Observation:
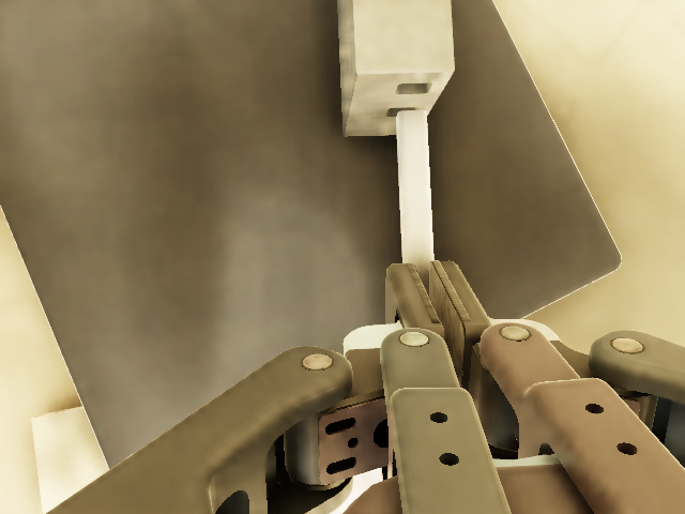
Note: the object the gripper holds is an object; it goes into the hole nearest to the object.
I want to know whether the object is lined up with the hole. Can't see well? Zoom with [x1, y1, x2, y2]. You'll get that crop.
[370, 80, 520, 230]
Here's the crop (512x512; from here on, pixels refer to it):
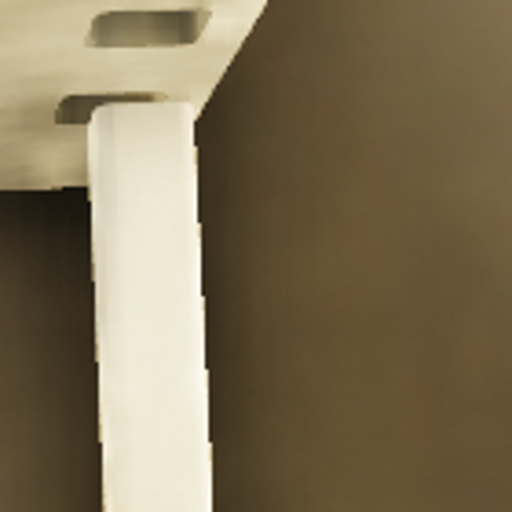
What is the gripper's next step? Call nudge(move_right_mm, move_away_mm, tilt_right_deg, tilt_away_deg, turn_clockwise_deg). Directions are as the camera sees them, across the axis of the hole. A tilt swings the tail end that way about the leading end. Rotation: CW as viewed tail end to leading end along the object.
nudge(-2.1, -0.1, 0, 0, 0)
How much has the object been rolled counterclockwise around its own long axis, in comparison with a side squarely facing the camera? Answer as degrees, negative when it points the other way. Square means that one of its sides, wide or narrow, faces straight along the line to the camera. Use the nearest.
-9.0
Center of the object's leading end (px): (139, 117)
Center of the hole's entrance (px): (109, 108)
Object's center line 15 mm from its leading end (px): (148, 320)
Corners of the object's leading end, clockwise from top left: (97, 104), (194, 102), (179, 129), (85, 132)
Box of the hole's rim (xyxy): [50, 91, 169, 124]
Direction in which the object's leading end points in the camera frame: [-0.04, -1.00, 0.09]
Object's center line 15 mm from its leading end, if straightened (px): (149, 320)
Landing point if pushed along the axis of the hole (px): (138, 106)
